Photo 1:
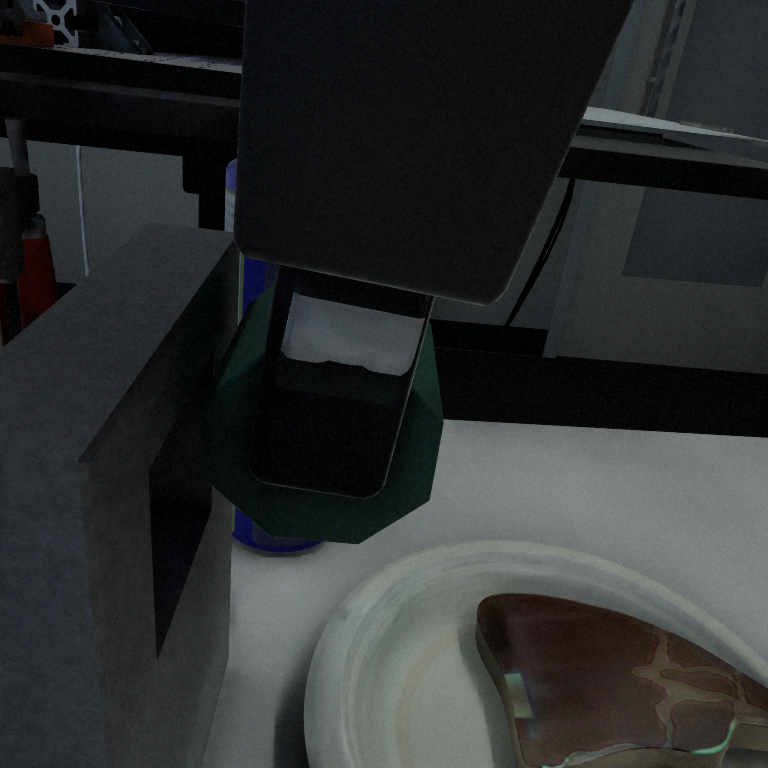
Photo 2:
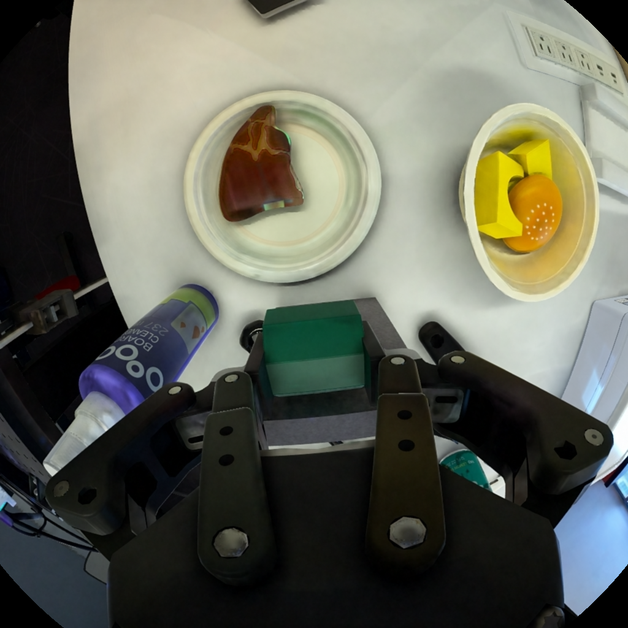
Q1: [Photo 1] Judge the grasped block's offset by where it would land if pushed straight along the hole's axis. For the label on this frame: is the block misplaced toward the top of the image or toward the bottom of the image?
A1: Top

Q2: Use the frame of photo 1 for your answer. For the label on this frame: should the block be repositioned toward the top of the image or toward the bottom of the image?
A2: Bottom

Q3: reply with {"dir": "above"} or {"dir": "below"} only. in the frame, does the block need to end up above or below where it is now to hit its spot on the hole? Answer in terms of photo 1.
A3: {"dir": "below"}

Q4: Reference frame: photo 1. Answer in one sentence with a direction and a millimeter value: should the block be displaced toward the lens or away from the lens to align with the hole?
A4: It should be displaced 2.3 mm toward the lens.
